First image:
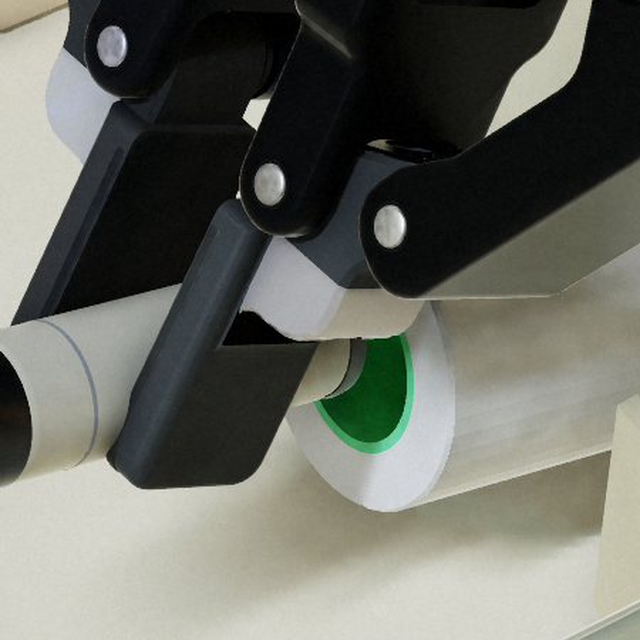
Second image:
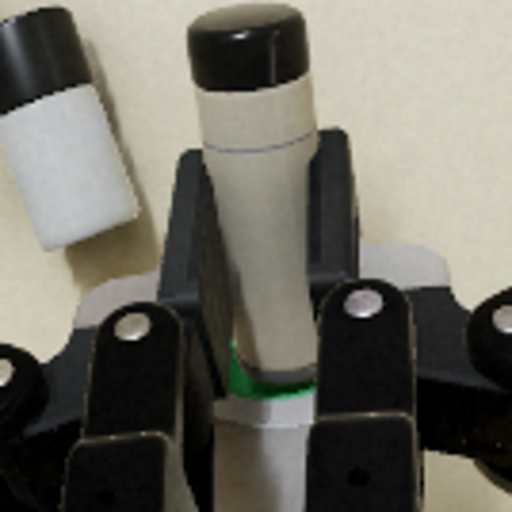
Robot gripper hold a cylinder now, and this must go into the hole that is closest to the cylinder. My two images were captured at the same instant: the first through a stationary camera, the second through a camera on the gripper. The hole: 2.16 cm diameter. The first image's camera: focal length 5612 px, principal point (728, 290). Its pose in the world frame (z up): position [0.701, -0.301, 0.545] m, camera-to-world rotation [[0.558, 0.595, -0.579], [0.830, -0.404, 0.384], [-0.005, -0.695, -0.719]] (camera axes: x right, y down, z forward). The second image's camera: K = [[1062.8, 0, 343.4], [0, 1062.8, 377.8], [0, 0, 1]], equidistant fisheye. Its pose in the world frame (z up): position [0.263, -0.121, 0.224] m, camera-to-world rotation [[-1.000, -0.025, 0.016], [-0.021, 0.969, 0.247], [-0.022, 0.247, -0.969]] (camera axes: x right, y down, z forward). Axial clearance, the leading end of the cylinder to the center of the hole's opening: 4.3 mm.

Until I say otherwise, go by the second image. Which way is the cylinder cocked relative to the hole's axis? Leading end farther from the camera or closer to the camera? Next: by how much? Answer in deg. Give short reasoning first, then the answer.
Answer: If it were straight, the cylinder would be seen about 60° from end-on
It's seen about 57° from end-on
Its back end leans 60 - 57 = 3° closer to the camera, so its leading end points farther from the camera
Answer: Farther, 3 degrees
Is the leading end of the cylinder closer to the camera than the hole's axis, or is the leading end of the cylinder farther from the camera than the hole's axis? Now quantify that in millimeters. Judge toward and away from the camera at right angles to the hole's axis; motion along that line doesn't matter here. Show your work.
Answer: The second image: leading end at (289, 355), hole at (277, 363)
The first image: leading end at (321, 323), hole at (354, 357)
Let g be the gap along the axis, d the offset away from the second image's camera, and s the offset to the right in the second image
s ≈ 2.2 mm
In the second image it looks 1.2 mm out along the axis: 0.86 g + 0.51 d = 1.2
In the first image it looks -5.2 mm across the axis (down is positive): 0.78 d - 0.63 s = -5.2
Solving: g = 4.3 mm, d = -4.9 mm
Answer: Closer, 4.9 mm
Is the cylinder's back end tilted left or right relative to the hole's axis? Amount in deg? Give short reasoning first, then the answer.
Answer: Leading end at (289, 355)
50 mm back along its center line: (252, 79)
If it were straight, that would be at (270, 74)
The difference has a component of 17.9 px left
At about 6.58 px/mm, that's 17.9 / 6.58 = 2.7 mm
Its back end leans asin(2.7 / 50) = 3° that way, so its leading end points right
Answer: Left, 3 degrees
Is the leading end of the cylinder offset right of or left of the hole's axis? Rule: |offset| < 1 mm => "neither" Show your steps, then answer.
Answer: Leading end at (289, 355), hole at (277, 363)
Gap along the axis ≈ 4.3 mm
Pushed straight in, it lands at (291, 376)
Its miss has a component of 12.4 px right
Scale that way ≈ 5.64 px/mm
Offset = 12.4 / 5.64 = 2.2 mm
Answer: Right
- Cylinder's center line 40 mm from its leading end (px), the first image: (61, 391)
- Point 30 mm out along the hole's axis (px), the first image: (154, 411)
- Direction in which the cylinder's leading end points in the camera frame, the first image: [0.72, -0.20, 0.66]
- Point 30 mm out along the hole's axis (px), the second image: (265, 208)
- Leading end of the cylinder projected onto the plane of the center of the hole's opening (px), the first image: (349, 315)
